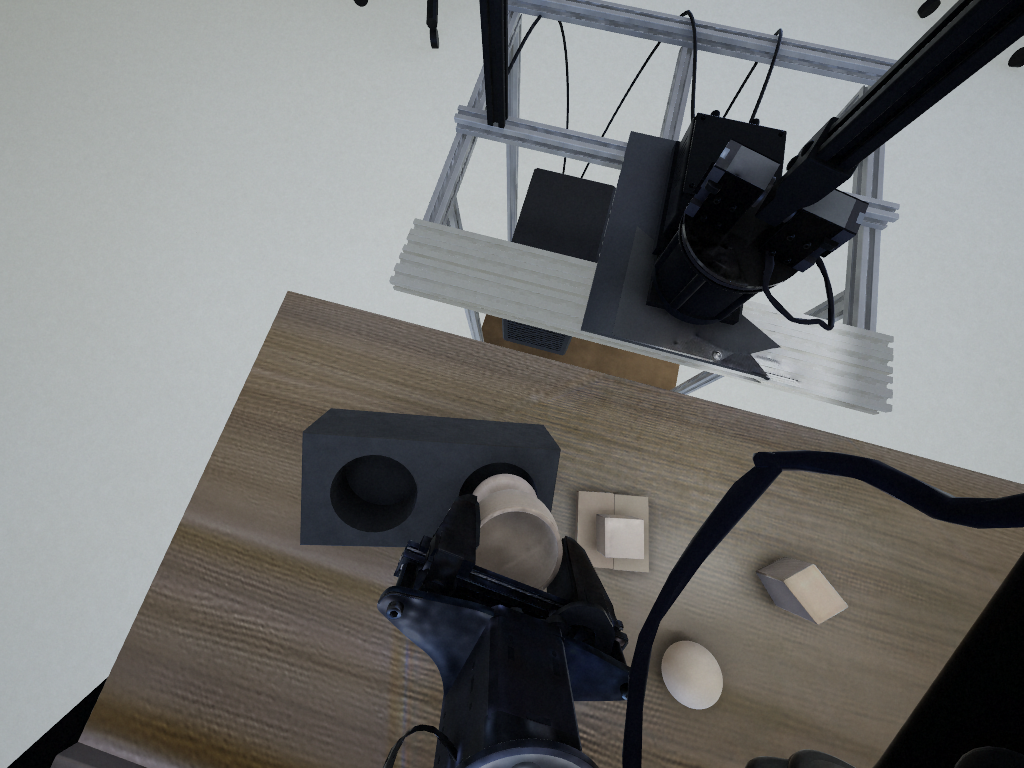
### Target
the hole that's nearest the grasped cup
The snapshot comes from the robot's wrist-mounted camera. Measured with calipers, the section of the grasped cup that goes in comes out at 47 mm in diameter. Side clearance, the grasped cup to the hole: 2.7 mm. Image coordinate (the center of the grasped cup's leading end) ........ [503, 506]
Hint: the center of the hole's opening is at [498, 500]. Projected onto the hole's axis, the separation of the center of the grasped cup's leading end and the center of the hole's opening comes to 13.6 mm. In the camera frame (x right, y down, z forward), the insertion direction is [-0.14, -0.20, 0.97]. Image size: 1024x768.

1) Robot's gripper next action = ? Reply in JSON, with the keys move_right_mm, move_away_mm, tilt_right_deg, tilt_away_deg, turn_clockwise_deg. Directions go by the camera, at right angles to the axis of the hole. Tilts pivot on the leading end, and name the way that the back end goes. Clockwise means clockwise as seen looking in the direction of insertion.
{"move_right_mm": -2.3, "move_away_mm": 2.2, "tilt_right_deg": 0, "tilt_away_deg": 7, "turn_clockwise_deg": 0}
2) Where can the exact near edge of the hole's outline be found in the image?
[490, 463]
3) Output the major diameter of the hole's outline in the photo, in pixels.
80 px
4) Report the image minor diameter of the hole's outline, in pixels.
72 px
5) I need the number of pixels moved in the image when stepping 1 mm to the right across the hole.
1.5
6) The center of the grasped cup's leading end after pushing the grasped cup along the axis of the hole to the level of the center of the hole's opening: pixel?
[501, 496]
